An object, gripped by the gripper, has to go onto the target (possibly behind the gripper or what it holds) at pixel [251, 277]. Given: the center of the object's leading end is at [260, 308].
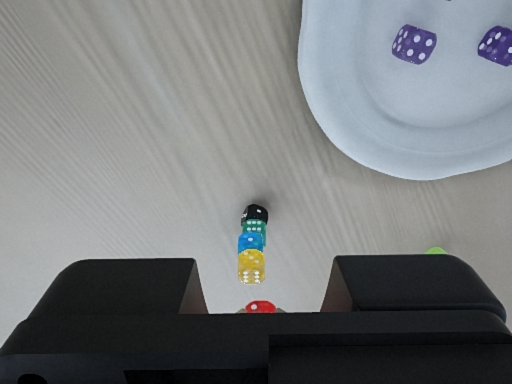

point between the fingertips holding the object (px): [258, 316]
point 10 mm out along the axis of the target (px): [251, 292]
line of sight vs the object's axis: 56°
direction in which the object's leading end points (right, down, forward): [-0.01, -0.61, 0.80]
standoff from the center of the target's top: 19 mm
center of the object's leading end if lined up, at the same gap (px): [250, 308]
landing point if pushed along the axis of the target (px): [259, 276]

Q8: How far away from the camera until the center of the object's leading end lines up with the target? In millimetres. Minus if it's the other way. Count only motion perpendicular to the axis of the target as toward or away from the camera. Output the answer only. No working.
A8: 0
